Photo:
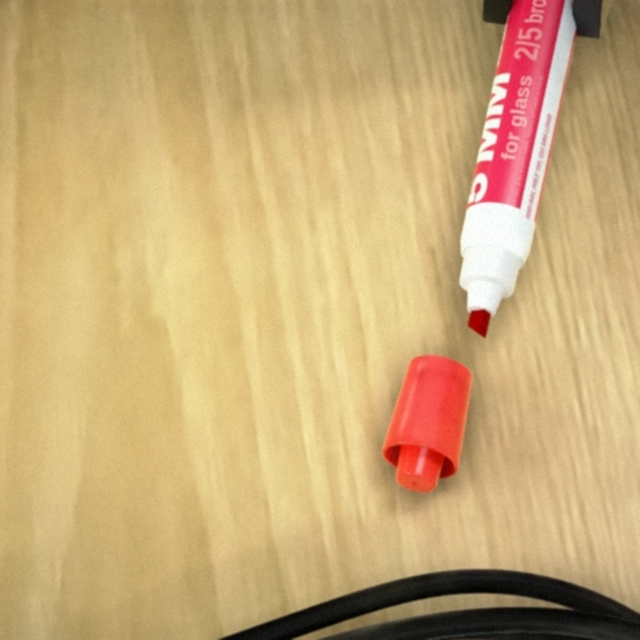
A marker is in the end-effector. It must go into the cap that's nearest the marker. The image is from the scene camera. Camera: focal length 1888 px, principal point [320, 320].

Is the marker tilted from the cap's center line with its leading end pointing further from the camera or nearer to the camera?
further
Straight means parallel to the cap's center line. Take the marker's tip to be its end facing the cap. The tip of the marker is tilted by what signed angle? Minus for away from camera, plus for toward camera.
-3.2°
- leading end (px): [478, 337]
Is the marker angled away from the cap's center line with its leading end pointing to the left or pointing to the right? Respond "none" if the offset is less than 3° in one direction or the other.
none
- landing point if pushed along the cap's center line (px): [472, 362]
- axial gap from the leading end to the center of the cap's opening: 6.4 mm
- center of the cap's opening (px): [440, 370]
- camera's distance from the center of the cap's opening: 44.0 cm
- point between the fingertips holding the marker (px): [547, 9]
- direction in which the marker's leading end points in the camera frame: [-0.22, 0.90, -0.37]
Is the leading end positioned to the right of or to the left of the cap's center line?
right
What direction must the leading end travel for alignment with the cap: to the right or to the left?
left
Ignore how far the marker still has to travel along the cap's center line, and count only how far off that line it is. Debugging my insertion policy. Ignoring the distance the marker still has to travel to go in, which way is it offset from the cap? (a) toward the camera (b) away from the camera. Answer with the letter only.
a
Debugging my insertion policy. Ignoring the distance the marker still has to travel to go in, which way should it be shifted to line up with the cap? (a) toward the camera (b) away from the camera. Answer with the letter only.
b
